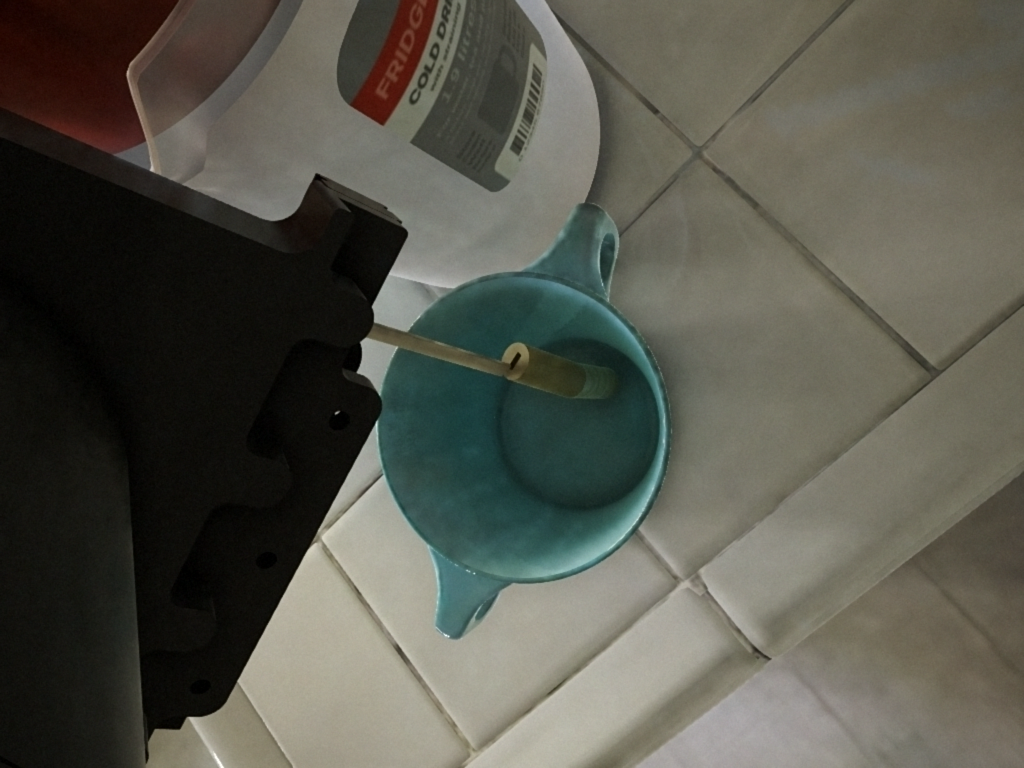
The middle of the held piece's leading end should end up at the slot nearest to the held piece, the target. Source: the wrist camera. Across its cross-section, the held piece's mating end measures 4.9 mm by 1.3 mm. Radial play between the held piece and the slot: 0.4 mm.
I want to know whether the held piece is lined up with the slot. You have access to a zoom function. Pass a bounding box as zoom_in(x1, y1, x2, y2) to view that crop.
zoom_in(410, 320, 530, 440)
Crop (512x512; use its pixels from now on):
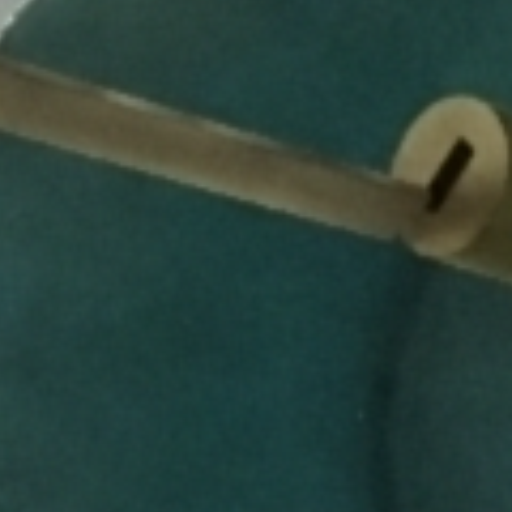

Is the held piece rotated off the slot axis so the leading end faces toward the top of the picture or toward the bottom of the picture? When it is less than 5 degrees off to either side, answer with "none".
none

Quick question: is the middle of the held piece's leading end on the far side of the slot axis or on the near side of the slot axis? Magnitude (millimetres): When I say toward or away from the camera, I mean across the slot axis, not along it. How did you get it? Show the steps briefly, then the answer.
Leading end at (407, 214), slot at (447, 175)
Gap along the axis ≈ 0.1 mm
Pushed straight in, it lands at (407, 214)
Its miss has a component of 25.7 px to the far side
Scale that way ≈ 9.59 px/mm
Offset = 25.7 / 9.59 = 2.7 mm
=> Far side, 2.7 mm

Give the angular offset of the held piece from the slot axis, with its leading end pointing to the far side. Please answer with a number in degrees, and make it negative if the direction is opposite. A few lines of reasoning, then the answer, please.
If it were straight, the held piece would be seen about 47° from end-on
It's seen about 45° from end-on
Its tail end leans 47 - 45 = 2° to the near side, so its leading end points to the far side
=> 2

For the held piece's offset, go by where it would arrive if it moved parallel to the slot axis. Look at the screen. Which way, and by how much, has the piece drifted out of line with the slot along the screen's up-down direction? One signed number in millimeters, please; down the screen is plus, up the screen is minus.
+3.5 mm

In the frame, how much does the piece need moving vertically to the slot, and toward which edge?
3.5 mm, toward the top edge

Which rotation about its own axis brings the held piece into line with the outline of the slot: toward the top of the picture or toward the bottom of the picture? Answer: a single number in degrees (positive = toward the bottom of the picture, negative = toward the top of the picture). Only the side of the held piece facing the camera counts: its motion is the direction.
-15

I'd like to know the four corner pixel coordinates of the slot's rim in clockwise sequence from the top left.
(460, 134), (476, 150), (434, 217), (418, 200)

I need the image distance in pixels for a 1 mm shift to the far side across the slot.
9.7

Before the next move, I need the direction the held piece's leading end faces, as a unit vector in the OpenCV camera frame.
[0.67, 0.19, 0.72]

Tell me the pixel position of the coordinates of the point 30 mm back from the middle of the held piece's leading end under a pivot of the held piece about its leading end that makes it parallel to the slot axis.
(86, 111)
